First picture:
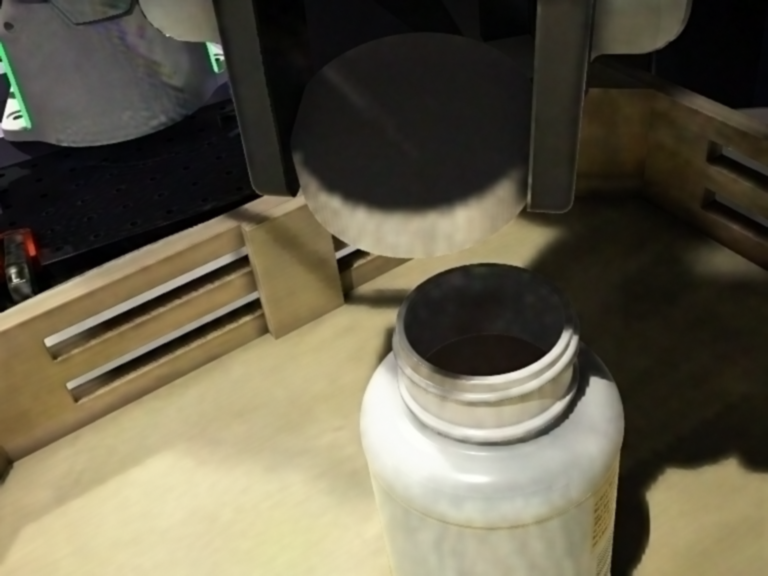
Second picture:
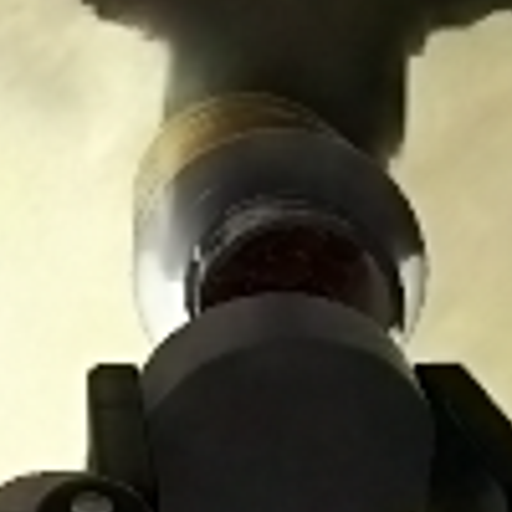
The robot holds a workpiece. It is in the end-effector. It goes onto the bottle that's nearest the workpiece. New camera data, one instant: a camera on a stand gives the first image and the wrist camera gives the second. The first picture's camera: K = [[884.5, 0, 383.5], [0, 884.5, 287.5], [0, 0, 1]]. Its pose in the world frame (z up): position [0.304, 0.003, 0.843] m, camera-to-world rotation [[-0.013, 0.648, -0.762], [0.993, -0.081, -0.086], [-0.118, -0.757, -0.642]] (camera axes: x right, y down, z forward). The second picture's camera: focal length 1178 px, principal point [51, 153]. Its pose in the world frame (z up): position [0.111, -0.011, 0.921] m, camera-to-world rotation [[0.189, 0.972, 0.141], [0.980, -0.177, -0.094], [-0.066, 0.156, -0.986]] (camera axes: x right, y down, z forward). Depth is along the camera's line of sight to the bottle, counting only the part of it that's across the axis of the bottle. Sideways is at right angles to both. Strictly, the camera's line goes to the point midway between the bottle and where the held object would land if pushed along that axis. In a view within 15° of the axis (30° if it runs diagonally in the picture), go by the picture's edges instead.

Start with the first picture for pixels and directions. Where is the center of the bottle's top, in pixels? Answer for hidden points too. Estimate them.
[483, 317]

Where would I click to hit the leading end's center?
[418, 161]

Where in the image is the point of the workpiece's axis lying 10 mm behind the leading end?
[413, 119]

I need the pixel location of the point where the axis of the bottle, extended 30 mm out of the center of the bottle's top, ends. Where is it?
[475, 192]

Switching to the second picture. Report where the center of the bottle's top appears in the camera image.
[298, 316]

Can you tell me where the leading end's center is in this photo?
[271, 417]

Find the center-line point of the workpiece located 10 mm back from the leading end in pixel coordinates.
[284, 463]

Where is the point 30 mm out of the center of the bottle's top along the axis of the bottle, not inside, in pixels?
[327, 376]

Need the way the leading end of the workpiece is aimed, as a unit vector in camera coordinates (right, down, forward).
[0.00, -0.41, 0.91]

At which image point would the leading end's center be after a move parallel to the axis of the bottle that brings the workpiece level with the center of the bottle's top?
[245, 333]

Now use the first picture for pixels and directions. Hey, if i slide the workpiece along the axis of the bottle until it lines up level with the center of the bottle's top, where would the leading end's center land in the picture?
[436, 326]

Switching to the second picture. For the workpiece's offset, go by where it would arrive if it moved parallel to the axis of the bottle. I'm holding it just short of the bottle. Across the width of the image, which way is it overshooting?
To the left.

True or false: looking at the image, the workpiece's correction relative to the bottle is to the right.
True

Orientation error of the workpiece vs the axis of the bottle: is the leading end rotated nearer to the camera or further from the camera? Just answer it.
nearer

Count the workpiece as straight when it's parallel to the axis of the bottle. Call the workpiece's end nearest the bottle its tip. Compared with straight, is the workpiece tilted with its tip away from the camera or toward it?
It's tilted with its tip toward the camera.

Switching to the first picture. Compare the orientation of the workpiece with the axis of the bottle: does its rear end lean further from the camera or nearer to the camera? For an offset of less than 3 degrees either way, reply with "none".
nearer

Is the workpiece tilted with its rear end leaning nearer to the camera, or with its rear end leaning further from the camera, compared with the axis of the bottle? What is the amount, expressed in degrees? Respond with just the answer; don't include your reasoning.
16 degrees nearer
